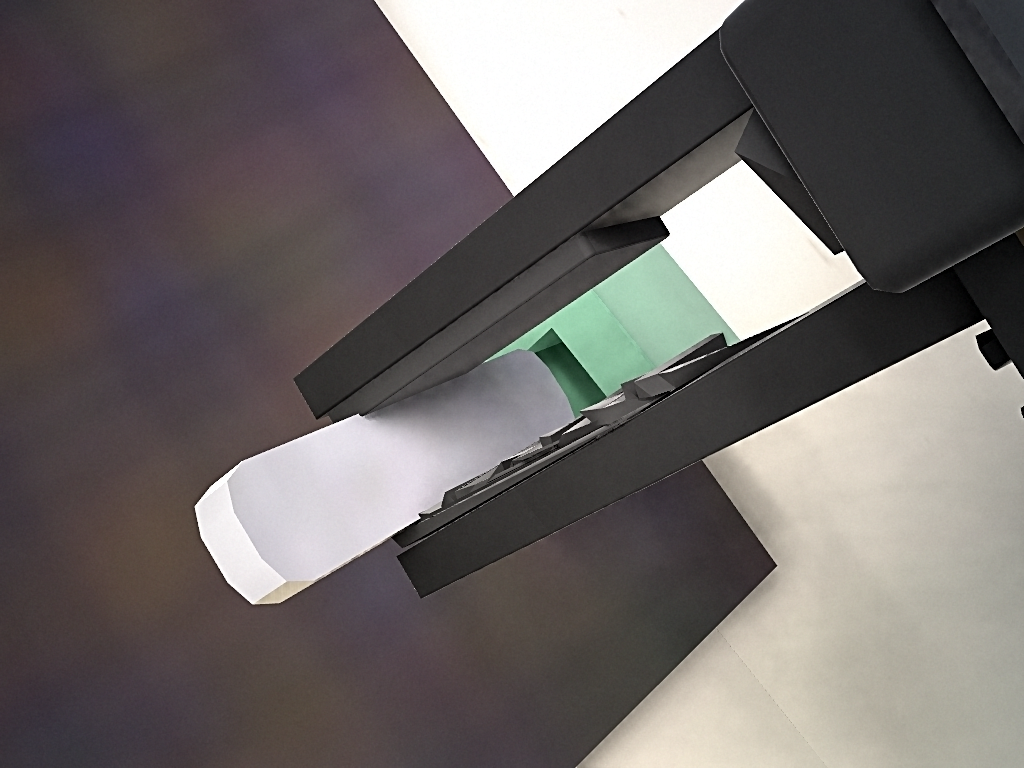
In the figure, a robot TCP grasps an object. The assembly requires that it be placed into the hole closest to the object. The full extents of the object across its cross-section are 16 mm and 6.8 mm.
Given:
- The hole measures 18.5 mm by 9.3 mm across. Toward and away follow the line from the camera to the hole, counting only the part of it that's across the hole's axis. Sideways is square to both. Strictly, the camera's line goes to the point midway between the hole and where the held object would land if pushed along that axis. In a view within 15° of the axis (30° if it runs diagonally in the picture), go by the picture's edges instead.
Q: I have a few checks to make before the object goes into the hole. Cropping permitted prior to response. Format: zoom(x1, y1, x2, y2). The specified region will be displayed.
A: zoom(260, 180, 660, 580)
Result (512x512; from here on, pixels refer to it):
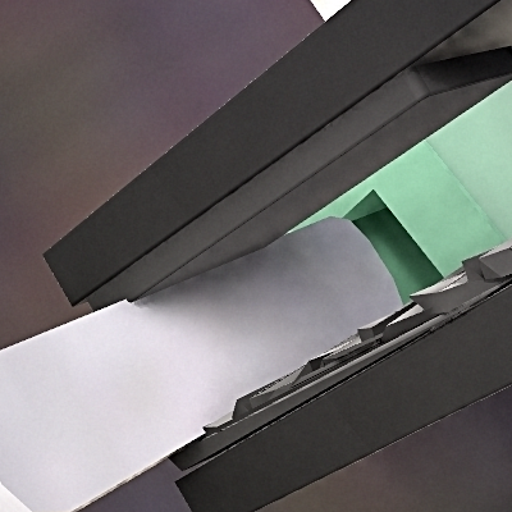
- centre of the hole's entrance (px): [391, 261]
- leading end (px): [363, 271]
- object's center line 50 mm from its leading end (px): [135, 384]
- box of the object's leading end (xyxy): [319, 217, 407, 325]
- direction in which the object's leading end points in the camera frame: [0.49, -0.23, 0.84]
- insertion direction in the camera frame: [0.44, -0.19, 0.88]
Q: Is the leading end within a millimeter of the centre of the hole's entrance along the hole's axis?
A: no
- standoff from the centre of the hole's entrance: 8.4 mm
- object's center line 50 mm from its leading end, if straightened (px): [159, 368]
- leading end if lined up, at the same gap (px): [367, 273]
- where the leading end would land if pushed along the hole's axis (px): [388, 260]
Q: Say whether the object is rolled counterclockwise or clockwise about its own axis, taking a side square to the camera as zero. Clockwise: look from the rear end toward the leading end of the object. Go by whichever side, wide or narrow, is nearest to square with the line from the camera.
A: counterclockwise
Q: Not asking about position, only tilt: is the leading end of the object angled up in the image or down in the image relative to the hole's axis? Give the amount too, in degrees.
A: up, 1°
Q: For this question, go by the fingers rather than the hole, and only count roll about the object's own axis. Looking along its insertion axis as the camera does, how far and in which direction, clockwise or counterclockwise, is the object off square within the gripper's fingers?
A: It's 2° counterclockwise off square in the fingers.
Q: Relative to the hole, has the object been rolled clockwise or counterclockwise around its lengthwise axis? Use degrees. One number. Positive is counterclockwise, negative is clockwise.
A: -7
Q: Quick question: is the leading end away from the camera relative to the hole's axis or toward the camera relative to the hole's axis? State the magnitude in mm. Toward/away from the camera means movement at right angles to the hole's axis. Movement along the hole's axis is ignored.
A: away, 0.4 mm
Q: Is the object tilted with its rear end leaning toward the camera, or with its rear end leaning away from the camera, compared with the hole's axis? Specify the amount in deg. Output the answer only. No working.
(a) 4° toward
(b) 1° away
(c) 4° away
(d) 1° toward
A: c
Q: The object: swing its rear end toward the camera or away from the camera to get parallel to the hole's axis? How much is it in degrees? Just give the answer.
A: toward, 4°
